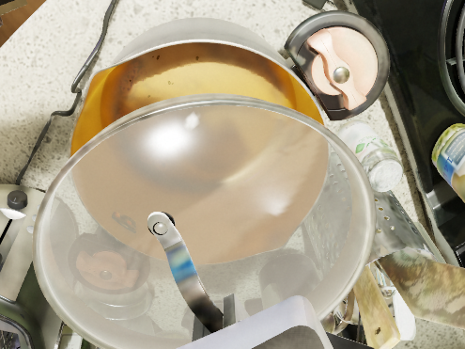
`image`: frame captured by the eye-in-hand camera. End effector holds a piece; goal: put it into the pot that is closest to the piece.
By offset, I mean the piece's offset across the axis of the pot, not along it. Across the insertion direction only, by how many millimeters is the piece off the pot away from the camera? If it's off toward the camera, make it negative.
+12.3 mm
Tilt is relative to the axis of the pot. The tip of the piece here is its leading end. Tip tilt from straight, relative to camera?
3° away from the camera.
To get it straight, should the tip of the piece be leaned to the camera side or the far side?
Lean it 3° to the camera side.
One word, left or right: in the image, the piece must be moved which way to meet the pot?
left
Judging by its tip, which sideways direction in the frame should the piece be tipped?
Right
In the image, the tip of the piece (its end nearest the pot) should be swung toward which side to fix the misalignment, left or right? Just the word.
right
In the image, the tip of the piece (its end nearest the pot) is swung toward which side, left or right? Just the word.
left
